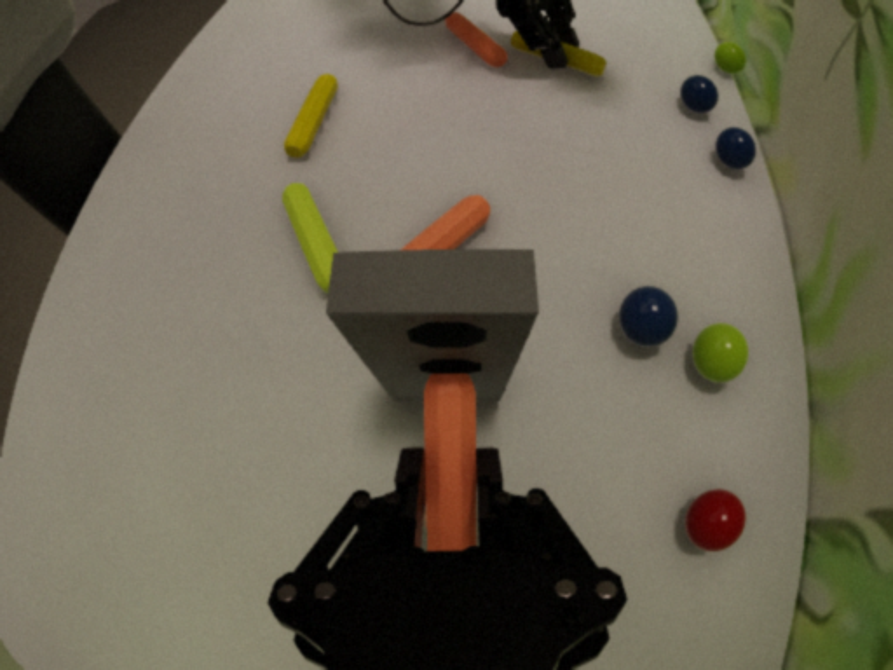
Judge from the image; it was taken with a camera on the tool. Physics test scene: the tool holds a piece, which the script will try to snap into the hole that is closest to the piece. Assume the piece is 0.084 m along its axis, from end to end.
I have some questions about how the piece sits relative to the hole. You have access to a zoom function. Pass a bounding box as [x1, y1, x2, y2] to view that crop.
[320, 340, 560, 580]
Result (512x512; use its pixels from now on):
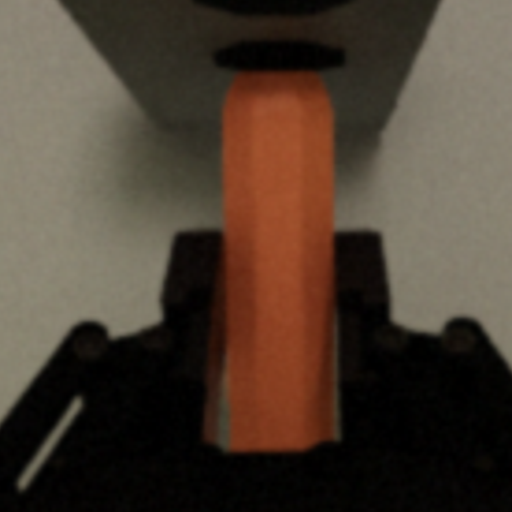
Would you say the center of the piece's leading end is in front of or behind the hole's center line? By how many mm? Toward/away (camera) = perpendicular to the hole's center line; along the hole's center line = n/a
Can't tell exactly from this view: somewhere between 5.0 mm in front and 6.0 mm behind. A closer look or another angle would help.
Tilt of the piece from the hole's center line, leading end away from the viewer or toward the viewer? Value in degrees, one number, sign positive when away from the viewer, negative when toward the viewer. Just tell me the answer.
-14
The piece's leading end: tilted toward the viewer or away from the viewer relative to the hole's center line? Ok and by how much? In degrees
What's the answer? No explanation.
toward, 14 deg
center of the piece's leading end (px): (277, 71)
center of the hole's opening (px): (279, 58)
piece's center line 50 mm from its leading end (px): (281, 352)
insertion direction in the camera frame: [0.01, -0.94, 0.33]
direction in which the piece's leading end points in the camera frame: [-0.01, -1.00, 0.09]
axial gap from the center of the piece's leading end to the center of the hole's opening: 2.9 mm
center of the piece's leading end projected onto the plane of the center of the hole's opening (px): (277, 55)
